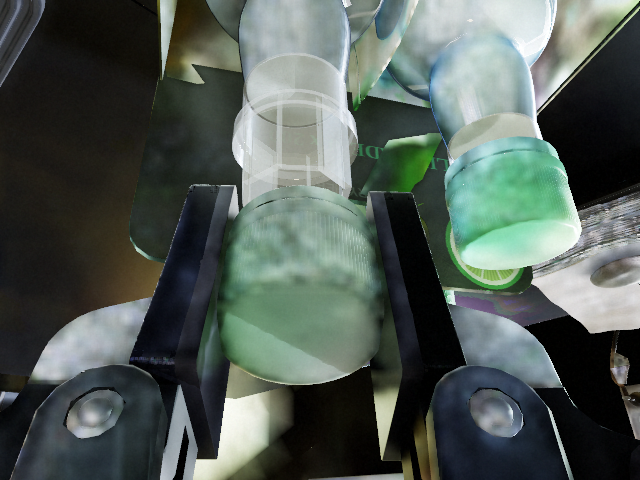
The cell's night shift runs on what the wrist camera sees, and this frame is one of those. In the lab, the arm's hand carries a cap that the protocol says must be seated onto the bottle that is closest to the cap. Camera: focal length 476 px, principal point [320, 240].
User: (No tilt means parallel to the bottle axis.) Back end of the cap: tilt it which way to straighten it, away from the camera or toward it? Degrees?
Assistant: Away from the camera, 23.8°
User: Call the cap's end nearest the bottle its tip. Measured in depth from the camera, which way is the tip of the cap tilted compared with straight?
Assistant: Away from the camera
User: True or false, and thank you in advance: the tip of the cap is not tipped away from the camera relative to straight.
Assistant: False
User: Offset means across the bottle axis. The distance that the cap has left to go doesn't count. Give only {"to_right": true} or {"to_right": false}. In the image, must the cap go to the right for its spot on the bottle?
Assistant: {"to_right": false}
